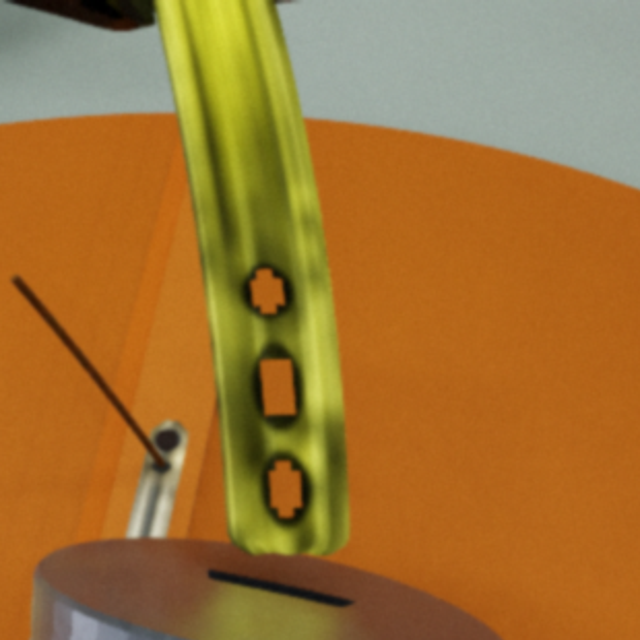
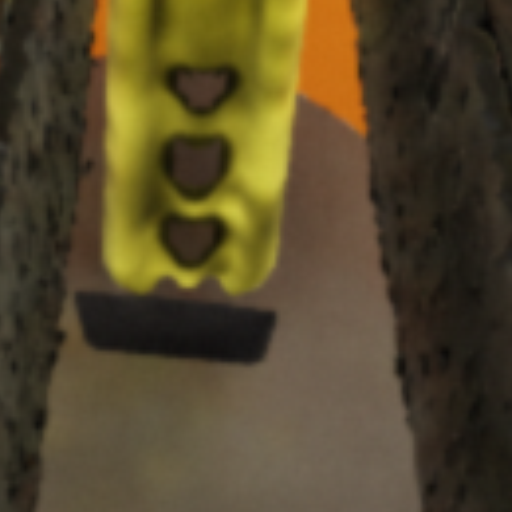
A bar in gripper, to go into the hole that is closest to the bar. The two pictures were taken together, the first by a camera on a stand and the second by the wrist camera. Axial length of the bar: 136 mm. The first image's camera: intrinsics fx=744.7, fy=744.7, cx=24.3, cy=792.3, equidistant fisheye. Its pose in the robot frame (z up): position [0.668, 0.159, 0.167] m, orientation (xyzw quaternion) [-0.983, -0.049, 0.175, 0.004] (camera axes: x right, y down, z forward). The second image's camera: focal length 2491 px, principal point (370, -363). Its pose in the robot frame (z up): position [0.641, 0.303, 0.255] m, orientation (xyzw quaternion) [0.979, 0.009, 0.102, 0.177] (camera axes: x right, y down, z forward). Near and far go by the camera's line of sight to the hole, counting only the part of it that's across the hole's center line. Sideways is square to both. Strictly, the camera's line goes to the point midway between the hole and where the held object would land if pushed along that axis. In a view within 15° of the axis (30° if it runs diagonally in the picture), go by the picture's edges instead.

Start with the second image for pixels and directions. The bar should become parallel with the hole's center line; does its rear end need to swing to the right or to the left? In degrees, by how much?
10 degrees right
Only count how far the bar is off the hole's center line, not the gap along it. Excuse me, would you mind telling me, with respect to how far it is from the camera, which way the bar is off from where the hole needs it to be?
Too far from the camera
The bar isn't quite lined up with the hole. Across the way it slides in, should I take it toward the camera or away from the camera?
toward
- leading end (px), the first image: (287, 554)
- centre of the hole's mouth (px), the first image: (278, 588)
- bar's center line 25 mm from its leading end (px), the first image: (270, 322)
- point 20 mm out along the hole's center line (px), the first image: (303, 401)
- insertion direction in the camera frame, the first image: [-0.05, 0.86, 0.50]
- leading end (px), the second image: (188, 283)
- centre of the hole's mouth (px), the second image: (176, 328)
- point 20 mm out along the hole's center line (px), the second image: (235, 205)
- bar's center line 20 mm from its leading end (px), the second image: (197, 151)
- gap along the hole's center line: 3.5 mm
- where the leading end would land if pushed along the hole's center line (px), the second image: (178, 303)
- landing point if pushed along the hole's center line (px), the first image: (283, 585)
